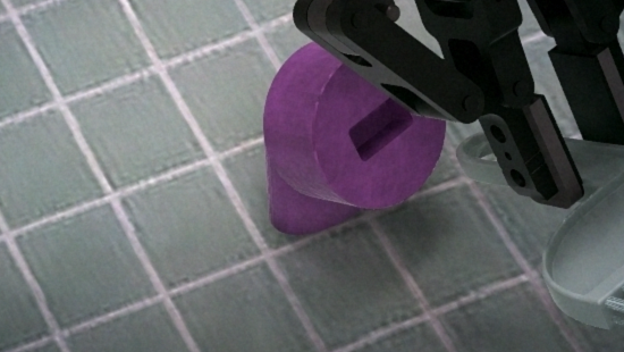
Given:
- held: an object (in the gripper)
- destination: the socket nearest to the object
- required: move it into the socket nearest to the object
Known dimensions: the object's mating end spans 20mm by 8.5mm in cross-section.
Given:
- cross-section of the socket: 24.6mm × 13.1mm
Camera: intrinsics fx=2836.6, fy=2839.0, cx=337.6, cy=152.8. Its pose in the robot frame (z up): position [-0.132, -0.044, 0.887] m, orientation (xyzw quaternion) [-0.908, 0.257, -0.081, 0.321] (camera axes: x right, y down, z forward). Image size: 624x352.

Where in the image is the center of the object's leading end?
[467, 149]
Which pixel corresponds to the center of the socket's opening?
[381, 126]
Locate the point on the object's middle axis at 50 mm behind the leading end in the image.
[566, 168]
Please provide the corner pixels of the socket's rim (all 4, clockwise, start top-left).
[347, 130], [399, 90], [414, 122], [363, 163]
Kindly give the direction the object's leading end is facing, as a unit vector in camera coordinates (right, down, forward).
[-0.58, -0.12, 0.81]
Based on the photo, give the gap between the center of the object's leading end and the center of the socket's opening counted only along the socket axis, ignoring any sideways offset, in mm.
34.6 mm
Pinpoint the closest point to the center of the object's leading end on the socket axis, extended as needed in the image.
[444, 137]
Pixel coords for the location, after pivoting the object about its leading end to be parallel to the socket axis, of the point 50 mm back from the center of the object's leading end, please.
[566, 166]
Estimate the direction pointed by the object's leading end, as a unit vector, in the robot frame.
[-0.19, 0.81, -0.55]
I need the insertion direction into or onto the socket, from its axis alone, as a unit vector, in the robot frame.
[-0.19, 0.81, -0.56]
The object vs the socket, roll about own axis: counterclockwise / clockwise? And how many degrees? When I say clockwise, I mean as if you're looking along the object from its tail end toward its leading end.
clockwise, 1.3°
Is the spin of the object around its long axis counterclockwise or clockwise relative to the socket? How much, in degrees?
clockwise, 1.3°
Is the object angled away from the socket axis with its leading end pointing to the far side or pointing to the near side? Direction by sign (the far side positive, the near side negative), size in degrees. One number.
-0.3
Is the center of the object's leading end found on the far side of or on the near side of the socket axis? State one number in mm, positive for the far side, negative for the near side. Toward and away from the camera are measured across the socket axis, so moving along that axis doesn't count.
10.2
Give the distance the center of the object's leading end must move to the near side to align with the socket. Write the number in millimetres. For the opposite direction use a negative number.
10.2
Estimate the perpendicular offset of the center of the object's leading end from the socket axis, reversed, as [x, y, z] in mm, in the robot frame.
[-6.9, 3.3, 7.2]
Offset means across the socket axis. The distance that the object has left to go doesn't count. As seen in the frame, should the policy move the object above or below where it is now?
Above
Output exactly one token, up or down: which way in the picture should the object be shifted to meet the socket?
up
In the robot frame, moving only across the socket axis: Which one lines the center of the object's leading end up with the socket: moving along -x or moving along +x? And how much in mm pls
-x, 6.9 mm
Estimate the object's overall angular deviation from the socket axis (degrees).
0.5°
